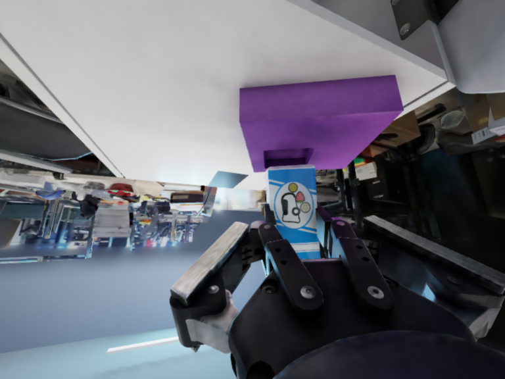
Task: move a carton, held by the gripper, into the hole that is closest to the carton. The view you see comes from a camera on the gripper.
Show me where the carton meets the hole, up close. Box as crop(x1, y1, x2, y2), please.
crop(210, 110, 360, 260)
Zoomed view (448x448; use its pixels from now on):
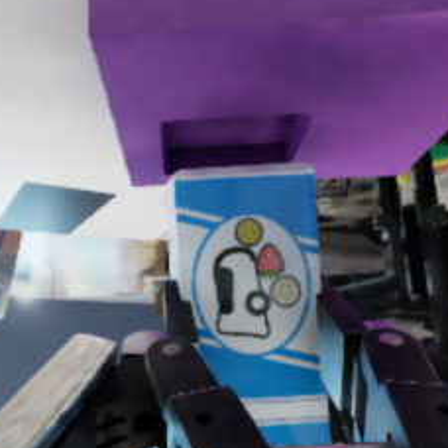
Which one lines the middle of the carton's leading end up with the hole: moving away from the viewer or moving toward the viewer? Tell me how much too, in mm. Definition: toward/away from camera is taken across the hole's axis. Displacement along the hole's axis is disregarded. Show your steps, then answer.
Leading end at [231, 173], hole at [230, 148]
Gap along the axis ≈ 7.8 mm
Pushed straight in, it lands at [229, 149]
Its miss has a component of 0.3 px away from the viewer
Scale that way ≈ 1.29 px/mm
Offset = 0.3 / 1.29 = 0.2 mm
Final answer: 0.2 mm toward
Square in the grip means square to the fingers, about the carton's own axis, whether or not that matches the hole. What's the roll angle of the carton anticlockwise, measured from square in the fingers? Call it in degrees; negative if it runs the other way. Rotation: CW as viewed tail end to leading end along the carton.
-1
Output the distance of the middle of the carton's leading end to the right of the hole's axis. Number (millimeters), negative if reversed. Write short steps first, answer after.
Leading end at [231, 173], hole at [230, 148]
Gap along the axis ≈ 7.8 mm
Pushed straight in, it lands at [229, 149]
Its miss has a component of 0.4 px to the left
Scale that way ≈ 3.32 px/mm
Offset = 0.4 / 3.32 = 0.1 mm
Final answer: -0.1
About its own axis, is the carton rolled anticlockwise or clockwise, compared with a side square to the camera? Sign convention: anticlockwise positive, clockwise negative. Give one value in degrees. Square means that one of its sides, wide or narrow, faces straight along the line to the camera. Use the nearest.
-11
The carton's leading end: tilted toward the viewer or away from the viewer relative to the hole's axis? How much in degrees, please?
15 deg toward
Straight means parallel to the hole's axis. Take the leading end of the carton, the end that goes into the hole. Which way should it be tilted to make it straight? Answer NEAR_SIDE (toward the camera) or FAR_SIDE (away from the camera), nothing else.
FAR_SIDE
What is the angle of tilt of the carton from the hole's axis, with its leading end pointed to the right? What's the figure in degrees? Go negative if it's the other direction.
0
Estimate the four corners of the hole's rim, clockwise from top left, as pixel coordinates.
[158, 120], [316, 112], [288, 171], [164, 176]
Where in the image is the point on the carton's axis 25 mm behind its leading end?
[236, 255]
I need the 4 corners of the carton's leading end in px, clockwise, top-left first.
[174, 169], [314, 160], [276, 175], [164, 182]
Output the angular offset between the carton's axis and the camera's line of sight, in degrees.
85
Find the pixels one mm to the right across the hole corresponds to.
3.3
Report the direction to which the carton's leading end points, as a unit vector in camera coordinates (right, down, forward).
[-0.06, -1.00, -0.01]
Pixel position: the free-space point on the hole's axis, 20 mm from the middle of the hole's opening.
[233, 211]
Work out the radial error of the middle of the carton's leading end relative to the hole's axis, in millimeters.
0.3
